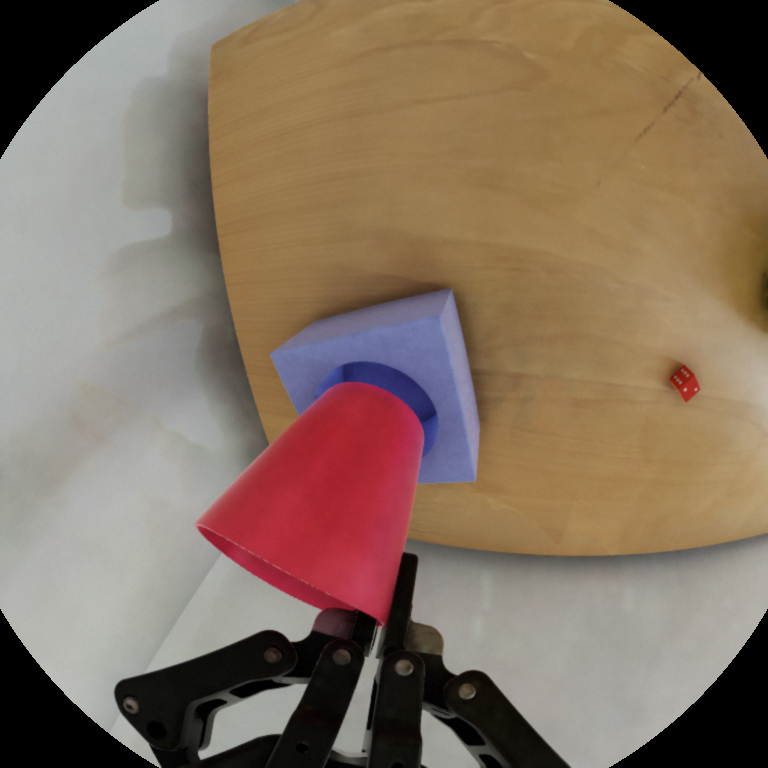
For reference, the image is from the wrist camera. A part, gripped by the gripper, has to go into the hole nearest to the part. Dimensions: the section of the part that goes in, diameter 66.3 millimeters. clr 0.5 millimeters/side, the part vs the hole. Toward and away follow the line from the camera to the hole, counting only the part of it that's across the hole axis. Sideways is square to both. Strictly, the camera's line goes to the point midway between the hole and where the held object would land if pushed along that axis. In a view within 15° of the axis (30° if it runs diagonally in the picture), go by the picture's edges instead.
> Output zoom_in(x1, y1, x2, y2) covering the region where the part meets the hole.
zoom_in(110, 260, 510, 660)
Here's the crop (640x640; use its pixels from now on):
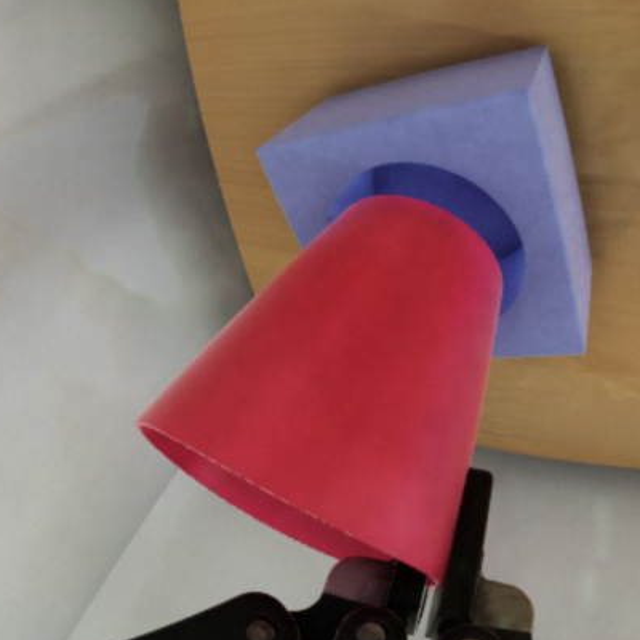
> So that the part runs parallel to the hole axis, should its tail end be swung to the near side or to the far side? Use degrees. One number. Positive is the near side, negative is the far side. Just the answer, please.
8
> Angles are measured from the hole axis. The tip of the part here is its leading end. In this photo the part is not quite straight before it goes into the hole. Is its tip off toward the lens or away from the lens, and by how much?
Toward the lens, 8°
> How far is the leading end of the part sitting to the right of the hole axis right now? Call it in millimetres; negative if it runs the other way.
-0.2
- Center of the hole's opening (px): (421, 256)
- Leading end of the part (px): (415, 267)
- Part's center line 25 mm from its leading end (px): (382, 328)
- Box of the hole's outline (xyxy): [328, 162, 525, 331]
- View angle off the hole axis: 42 degrees
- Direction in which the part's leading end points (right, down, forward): [0.33, -0.60, 0.73]
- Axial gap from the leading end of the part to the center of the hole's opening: 6.3 mm
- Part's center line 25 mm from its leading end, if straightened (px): (386, 321)
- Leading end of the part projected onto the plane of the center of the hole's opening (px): (421, 255)
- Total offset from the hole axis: 0.5 mm
